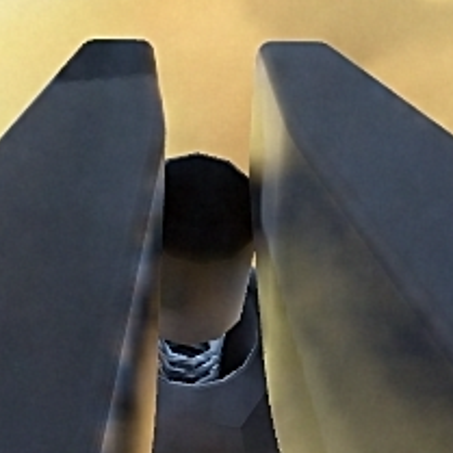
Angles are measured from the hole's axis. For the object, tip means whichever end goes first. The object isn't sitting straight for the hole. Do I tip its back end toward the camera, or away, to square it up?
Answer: Away
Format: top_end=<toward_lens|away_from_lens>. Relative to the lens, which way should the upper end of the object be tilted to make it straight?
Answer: top_end=away_from_lens
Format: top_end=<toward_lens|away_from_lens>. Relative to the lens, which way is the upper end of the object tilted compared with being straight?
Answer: top_end=toward_lens
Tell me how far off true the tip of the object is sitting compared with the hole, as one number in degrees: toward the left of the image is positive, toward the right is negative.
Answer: 2°
